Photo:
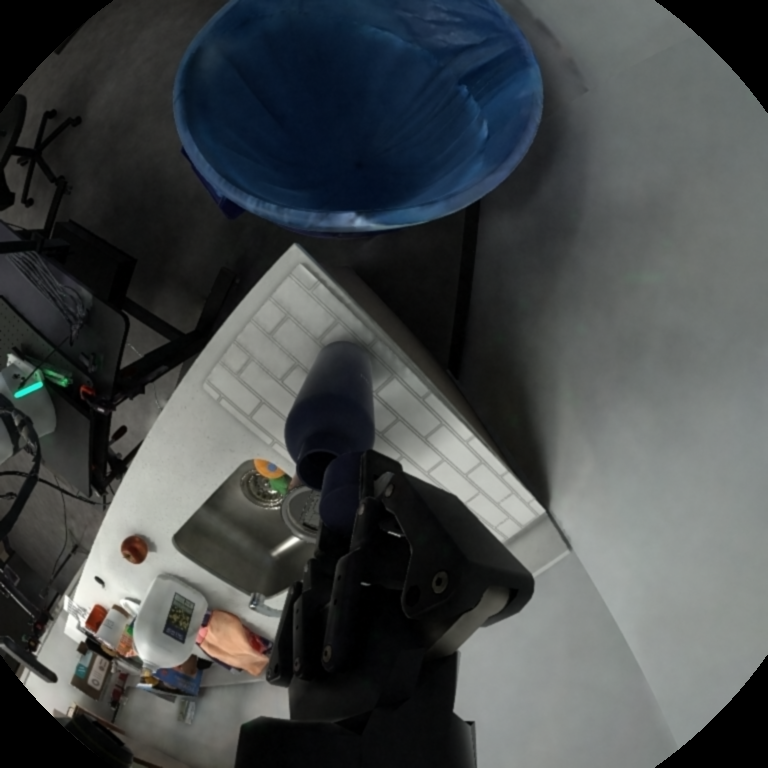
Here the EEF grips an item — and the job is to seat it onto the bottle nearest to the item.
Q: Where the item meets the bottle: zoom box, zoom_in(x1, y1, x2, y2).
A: zoom_in(240, 330, 460, 550)
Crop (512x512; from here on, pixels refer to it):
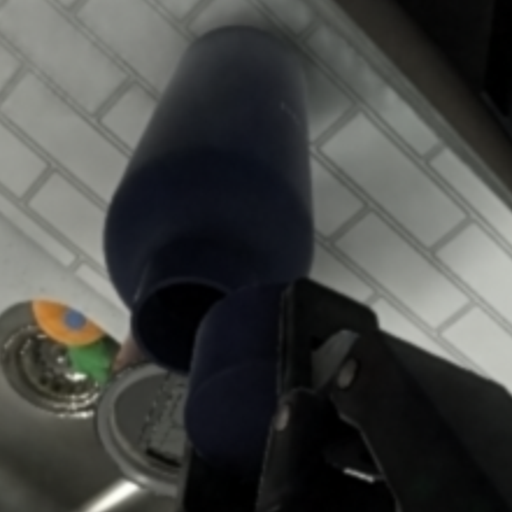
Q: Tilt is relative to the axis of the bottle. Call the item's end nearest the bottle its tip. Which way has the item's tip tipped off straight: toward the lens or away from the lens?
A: Toward the lens, by 3°.
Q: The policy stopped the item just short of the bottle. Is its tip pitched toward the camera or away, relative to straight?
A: Its tip is pitched toward the camera.
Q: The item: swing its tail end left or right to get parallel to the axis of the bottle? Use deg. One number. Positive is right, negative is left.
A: +1
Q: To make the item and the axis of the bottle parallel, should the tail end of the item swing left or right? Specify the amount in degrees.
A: right, 1°
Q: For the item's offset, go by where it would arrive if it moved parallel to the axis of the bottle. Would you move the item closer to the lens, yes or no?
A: No
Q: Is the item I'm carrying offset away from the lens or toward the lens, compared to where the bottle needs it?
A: It's offset toward the lens.
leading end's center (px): (282,348)
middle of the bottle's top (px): (193,329)
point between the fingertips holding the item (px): (276,359)
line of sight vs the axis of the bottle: 38°
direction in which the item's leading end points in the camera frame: [-0.03, -0.42, 0.91]
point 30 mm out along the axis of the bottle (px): (181,399)
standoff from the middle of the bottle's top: 25.6 mm
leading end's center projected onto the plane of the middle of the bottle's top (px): (282,290)
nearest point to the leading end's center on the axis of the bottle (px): (183,388)
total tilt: 3°
